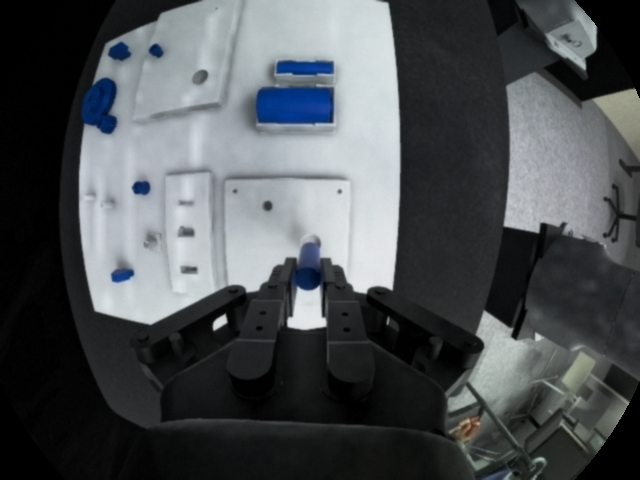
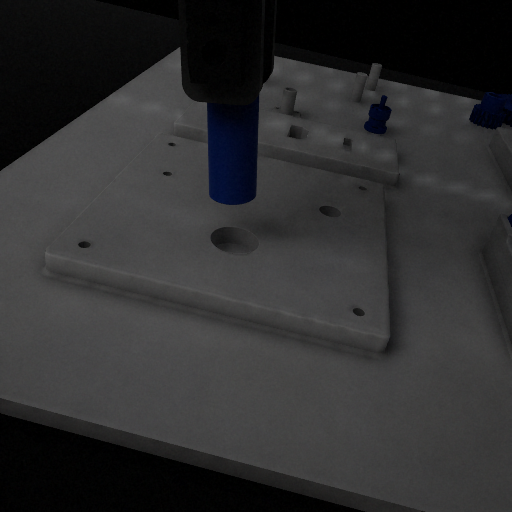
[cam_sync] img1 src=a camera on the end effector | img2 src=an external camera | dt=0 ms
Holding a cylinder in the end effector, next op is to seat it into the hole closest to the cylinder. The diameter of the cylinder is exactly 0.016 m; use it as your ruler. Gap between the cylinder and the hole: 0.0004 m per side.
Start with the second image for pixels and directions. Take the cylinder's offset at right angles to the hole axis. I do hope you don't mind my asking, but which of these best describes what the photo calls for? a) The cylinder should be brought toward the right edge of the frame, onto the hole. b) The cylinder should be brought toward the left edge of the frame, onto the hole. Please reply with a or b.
a
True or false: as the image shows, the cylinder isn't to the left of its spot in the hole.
False
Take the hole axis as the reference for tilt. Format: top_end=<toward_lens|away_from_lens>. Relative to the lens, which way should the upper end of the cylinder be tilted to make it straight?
top_end=toward_lens
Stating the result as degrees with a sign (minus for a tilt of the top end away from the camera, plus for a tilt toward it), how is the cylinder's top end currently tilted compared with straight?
-2.3°
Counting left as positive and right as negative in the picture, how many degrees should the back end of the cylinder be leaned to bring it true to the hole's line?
-7.8°
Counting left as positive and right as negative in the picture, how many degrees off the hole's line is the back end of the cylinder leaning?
7.8°
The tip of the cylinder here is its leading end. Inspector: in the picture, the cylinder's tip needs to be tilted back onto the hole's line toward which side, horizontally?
Left
